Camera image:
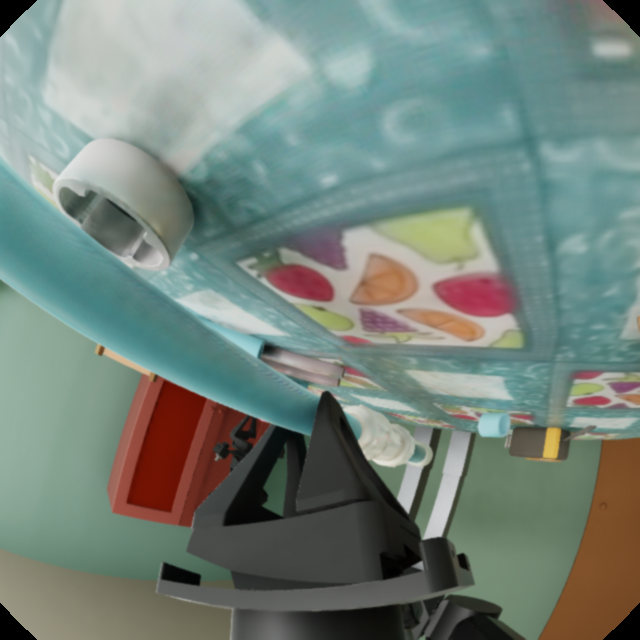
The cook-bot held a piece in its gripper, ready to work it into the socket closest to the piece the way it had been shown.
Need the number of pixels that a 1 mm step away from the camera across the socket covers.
1.2
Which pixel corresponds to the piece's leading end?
(347, 430)
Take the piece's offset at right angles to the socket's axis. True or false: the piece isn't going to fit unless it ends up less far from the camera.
False
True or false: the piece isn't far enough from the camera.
True
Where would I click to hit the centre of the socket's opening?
(350, 428)
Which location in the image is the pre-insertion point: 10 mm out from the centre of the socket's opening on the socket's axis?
(343, 425)
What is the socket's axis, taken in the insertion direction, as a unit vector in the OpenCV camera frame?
[0.55, 0.50, 0.67]
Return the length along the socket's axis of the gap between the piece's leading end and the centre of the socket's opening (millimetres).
8.3
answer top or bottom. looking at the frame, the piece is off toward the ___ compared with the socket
bottom
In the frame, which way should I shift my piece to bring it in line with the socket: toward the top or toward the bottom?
top
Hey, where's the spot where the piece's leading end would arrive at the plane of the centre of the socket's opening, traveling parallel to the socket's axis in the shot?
(353, 433)
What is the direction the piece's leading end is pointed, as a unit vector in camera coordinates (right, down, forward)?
[0.45, 0.48, 0.75]
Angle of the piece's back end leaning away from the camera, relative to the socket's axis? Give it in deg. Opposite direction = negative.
-7
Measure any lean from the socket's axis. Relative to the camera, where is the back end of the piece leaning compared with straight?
Toward the camera
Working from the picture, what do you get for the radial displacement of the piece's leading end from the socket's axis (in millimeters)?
4.8
